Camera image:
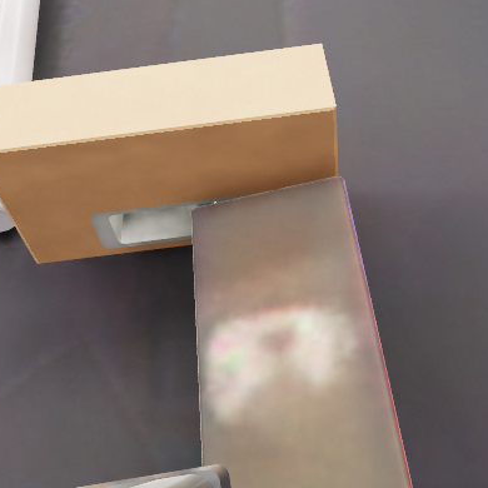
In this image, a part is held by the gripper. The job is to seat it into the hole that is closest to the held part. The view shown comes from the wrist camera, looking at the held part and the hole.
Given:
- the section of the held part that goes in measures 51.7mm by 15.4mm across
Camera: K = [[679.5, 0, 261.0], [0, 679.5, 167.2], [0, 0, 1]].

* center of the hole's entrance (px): (188, 221)
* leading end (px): (270, 201)
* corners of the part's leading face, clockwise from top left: (190, 205), (342, 172), (347, 198), (203, 228)
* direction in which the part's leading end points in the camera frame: [-0.10, -0.78, 0.62]
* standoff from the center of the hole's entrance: 2.1 mm
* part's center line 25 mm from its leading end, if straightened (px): (276, 262)
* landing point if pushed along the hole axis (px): (269, 197)

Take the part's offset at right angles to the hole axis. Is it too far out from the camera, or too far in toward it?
Too far in toward the camera, 10.2 mm.

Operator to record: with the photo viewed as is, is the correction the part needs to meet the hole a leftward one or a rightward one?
Leftward

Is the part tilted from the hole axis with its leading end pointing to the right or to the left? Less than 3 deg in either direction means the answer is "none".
none

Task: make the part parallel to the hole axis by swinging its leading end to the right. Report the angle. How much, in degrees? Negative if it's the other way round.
+1

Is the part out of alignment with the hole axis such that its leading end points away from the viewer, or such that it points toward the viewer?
toward

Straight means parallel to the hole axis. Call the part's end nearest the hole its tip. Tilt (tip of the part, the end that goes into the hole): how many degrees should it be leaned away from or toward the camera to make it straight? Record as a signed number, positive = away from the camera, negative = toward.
5°

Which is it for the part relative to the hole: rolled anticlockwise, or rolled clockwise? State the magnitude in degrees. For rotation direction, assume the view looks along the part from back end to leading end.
7 deg anticlockwise
